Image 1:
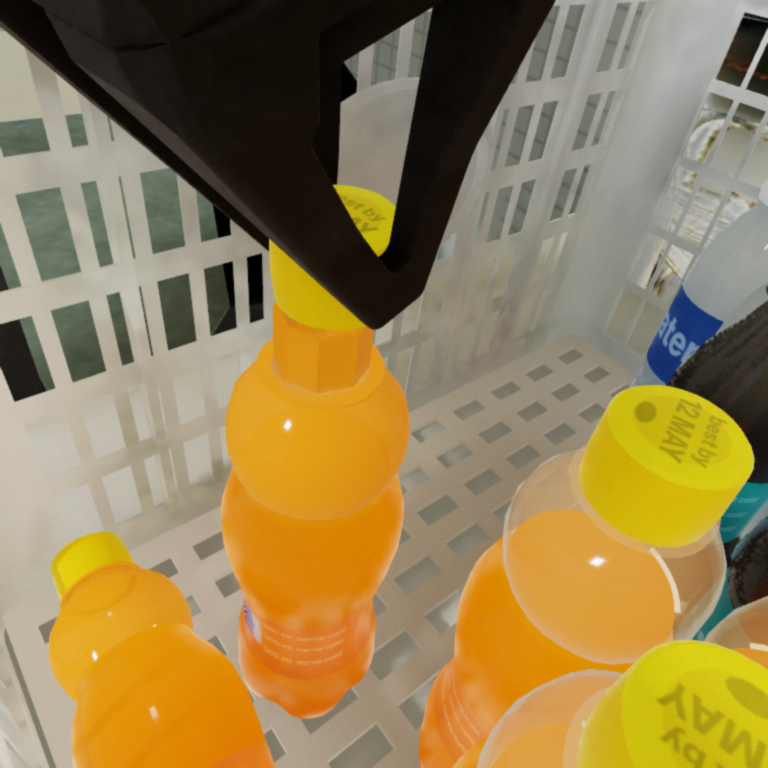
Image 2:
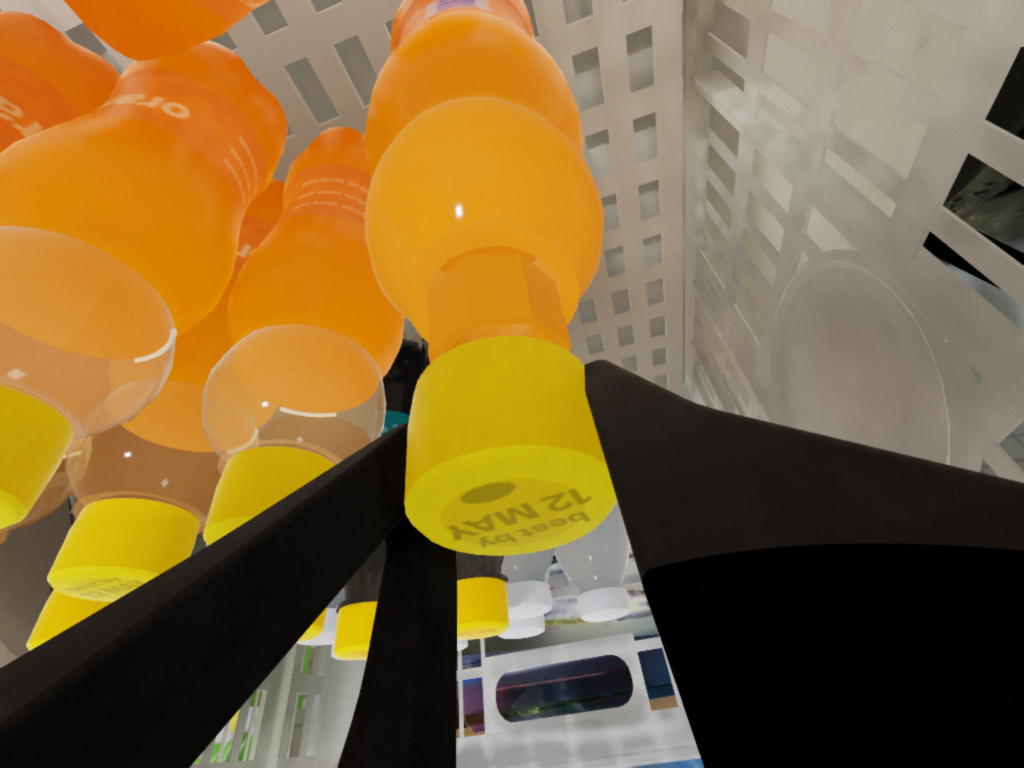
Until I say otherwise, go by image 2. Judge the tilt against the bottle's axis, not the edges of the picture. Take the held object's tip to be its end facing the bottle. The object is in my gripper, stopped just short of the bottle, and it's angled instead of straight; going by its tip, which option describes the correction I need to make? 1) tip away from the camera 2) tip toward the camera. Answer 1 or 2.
2
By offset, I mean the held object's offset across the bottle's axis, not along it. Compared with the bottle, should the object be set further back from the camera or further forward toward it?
Further forward
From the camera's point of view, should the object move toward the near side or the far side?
Toward the near side.
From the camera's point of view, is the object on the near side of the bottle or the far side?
The far side.
